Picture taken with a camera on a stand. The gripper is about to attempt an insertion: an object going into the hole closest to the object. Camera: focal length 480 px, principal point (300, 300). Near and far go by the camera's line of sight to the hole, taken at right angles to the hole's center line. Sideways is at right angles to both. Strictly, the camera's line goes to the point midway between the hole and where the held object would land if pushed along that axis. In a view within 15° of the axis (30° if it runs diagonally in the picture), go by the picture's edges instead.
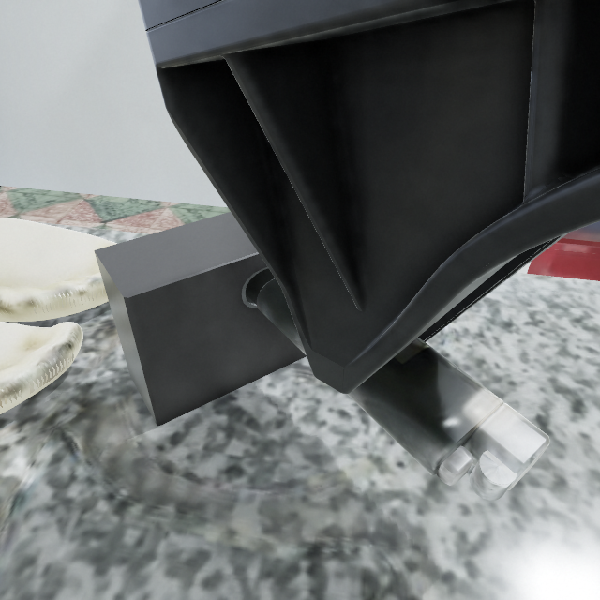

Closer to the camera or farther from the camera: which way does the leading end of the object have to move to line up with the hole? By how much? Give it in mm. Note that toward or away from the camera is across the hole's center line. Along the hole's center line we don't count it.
0 mm

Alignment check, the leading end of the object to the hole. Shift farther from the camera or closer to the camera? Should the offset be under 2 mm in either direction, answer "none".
none

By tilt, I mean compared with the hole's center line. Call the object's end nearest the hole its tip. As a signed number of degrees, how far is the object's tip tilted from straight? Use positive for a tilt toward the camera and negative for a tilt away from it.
+5°

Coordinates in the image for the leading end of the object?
(286, 285)

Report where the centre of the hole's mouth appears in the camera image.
(281, 281)

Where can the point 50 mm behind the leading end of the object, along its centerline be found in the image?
(412, 390)

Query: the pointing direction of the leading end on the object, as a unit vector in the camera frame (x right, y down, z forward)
[-0.63, -0.53, 0.57]

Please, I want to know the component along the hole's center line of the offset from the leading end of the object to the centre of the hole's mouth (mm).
3 mm

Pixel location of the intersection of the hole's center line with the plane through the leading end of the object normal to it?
(286, 285)

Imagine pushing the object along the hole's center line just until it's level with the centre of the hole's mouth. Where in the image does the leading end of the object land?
(281, 280)
